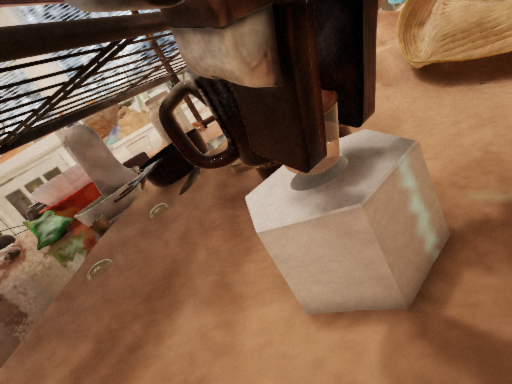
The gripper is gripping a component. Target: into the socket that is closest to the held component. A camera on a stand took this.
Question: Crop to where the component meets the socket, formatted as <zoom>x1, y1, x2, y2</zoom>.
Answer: <zoom>260, 110, 370, 220</zoom>
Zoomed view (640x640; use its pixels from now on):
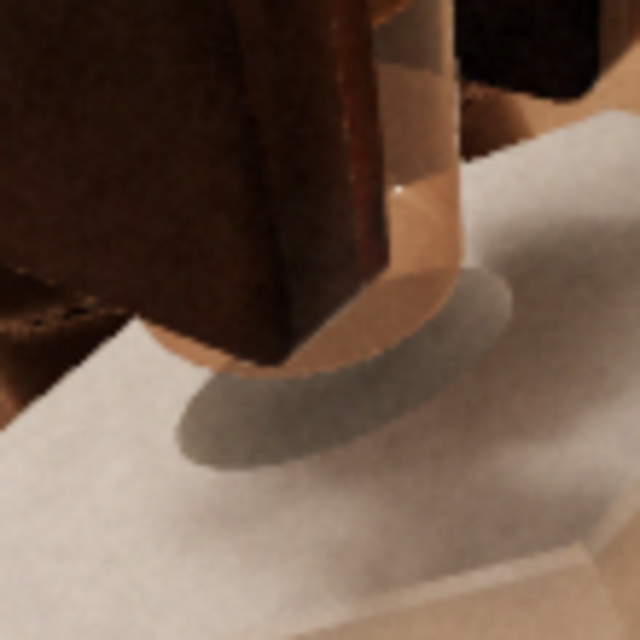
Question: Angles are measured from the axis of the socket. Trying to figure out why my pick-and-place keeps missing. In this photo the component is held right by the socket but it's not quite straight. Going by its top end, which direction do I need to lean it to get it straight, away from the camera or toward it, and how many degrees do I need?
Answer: Away from the camera, 18°
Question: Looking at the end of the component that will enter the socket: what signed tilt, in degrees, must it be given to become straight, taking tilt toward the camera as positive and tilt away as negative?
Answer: 18°
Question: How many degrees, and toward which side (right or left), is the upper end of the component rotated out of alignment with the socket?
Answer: 13° to the right
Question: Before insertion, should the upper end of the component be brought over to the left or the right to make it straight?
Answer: left
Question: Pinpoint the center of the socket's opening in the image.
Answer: [338, 364]
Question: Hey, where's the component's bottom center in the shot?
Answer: [295, 274]
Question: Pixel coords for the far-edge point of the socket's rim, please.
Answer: [310, 308]
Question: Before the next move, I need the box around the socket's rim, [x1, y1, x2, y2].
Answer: [176, 268, 512, 470]
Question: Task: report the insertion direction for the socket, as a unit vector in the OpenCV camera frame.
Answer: [0.47, 0.81, 0.34]
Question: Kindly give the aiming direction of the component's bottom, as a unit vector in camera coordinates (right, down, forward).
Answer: [0.25, 0.73, 0.64]
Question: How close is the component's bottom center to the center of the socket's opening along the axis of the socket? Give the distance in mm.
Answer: 6 mm
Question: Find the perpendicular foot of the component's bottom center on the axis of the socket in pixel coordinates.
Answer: [295, 275]
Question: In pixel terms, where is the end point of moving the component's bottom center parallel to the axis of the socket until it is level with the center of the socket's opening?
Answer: [338, 364]
